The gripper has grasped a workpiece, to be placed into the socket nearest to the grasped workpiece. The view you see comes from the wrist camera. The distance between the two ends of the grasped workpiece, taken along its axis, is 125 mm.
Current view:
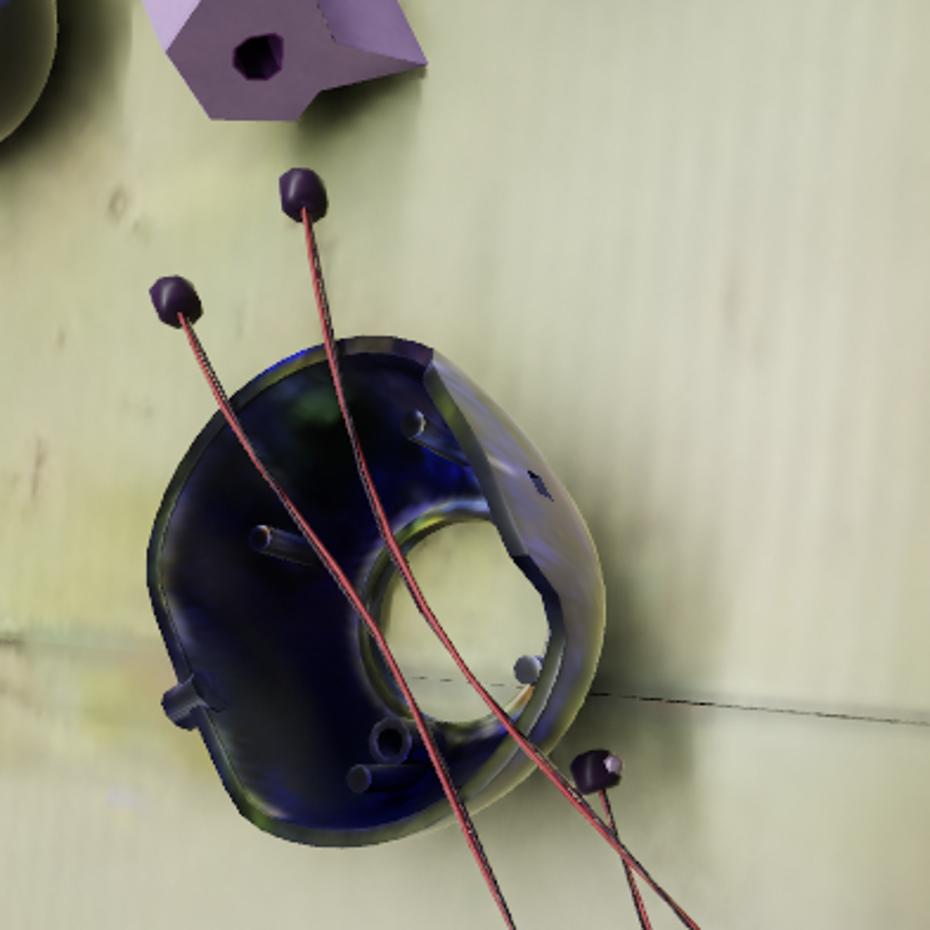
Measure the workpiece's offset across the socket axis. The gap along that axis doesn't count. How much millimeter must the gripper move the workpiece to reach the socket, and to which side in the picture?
2.5 mm to the left

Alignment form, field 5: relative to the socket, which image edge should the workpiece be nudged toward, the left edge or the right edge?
Left edge

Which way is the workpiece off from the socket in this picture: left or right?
right

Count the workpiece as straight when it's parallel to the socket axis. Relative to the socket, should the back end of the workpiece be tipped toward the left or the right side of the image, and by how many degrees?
Toward the right side, 5.6 degrees

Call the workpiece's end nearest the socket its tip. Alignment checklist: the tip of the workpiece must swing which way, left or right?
left

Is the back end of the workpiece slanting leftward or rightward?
It slants leftward.

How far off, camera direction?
4.5 mm too far from the camera.
